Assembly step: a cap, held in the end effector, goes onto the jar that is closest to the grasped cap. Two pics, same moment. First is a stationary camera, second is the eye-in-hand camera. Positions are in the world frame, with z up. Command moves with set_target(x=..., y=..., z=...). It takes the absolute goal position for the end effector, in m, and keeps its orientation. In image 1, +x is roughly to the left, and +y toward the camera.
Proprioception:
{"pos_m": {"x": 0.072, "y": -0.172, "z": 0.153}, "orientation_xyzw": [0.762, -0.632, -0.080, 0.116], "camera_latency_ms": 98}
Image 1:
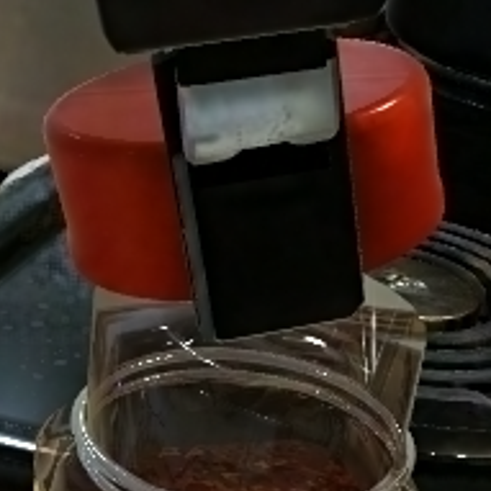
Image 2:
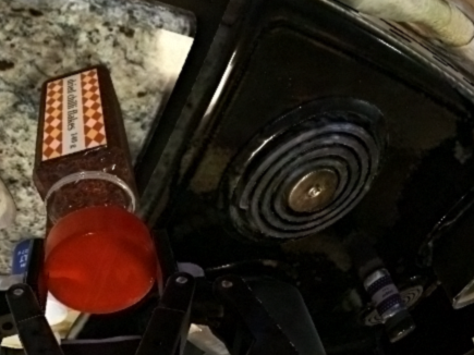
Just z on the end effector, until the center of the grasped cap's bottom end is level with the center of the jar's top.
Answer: set_target(x=0.072, y=-0.172, z=0.141)
